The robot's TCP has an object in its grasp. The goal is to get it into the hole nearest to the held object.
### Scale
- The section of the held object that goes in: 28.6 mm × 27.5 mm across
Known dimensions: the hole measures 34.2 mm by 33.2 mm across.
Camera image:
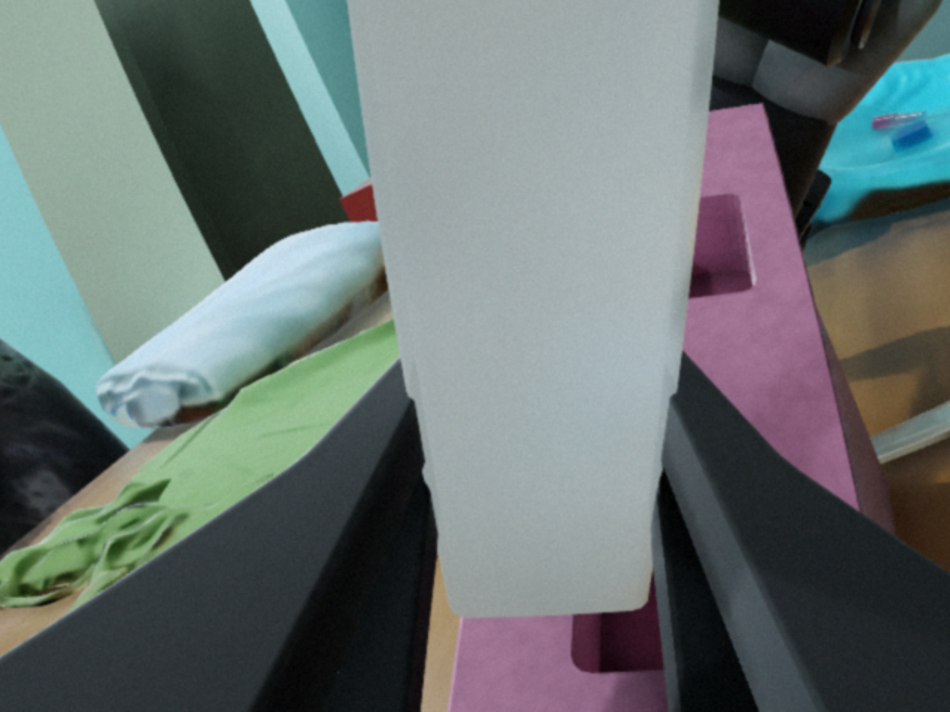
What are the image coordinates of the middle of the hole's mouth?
[686, 569]
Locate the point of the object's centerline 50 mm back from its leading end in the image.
[534, 287]
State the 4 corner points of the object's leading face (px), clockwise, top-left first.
[446, 462], [625, 451], [651, 610], [448, 624]
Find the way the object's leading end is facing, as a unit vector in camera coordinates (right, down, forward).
[0.00, 0.83, 0.56]
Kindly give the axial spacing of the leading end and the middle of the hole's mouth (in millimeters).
8.2 mm
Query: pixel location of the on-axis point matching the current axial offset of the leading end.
[680, 538]
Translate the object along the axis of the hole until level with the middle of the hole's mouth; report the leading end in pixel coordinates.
[554, 565]
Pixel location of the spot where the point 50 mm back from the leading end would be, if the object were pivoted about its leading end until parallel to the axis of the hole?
[446, 270]
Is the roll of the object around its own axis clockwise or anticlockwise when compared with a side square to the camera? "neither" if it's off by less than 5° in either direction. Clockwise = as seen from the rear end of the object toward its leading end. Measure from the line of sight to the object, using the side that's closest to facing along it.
neither
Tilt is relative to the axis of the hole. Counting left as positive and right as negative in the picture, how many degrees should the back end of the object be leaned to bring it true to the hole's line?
10°
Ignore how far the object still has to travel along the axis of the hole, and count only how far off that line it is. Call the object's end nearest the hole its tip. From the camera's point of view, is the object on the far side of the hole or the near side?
The far side
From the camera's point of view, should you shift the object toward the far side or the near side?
The near side
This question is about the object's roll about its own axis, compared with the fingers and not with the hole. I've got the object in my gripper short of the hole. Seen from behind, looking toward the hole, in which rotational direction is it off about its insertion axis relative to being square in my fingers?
Counter-clockwise
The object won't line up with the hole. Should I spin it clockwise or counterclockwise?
Spin it 7° clockwise.
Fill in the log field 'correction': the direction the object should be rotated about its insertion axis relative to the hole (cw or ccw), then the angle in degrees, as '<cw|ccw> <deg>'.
cw 7
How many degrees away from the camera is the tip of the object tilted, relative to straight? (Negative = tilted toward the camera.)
7°
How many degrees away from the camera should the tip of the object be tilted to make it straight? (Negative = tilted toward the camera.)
-7°
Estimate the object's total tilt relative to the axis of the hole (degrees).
12°
